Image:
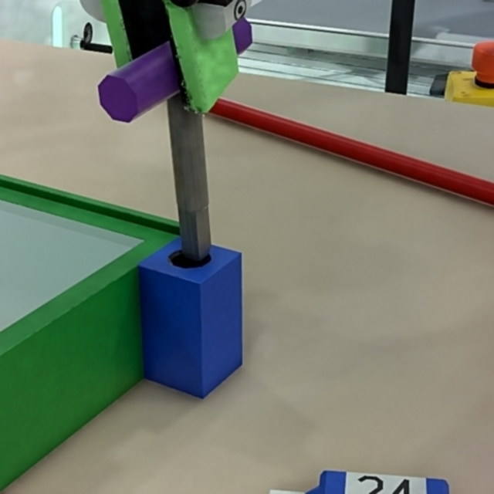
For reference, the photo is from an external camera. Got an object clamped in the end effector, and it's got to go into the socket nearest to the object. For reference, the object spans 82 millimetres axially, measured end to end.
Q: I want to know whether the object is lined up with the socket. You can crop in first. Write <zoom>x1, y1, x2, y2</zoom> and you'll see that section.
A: <zoom>120, 180, 260, 320</zoom>
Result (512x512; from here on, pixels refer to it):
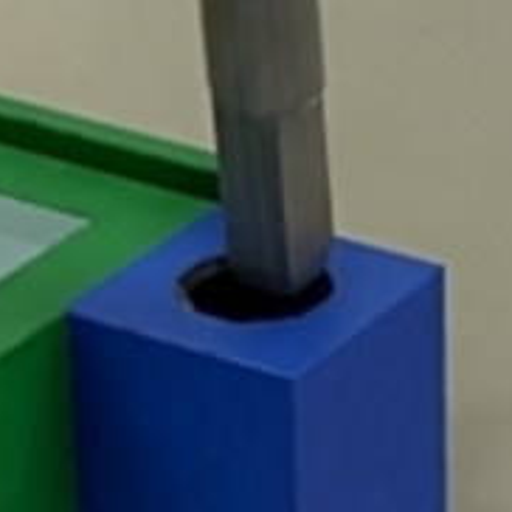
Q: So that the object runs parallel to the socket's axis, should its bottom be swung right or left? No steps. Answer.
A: left
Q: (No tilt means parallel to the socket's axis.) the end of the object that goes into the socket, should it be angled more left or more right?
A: left
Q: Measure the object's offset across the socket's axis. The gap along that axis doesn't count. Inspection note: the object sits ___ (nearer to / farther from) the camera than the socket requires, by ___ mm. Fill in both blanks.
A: Nearer to, 1.4 mm
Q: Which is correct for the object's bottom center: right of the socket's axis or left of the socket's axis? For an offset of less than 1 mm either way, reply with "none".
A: right
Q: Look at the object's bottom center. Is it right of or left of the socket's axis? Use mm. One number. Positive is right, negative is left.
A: 2.9
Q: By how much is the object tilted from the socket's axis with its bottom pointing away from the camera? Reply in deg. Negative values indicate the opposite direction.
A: 3.4
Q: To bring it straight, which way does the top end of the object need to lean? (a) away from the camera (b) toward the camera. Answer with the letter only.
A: a
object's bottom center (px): (283, 277)
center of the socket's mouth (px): (254, 285)
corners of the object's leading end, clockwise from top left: (234, 286), (273, 254), (331, 269), (293, 302)
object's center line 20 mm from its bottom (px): (267, 101)
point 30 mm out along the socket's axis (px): (246, 10)
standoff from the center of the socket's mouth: 1.5 mm
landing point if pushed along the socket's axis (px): (283, 291)
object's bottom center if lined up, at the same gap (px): (254, 272)
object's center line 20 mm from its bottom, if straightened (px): (278, 95)
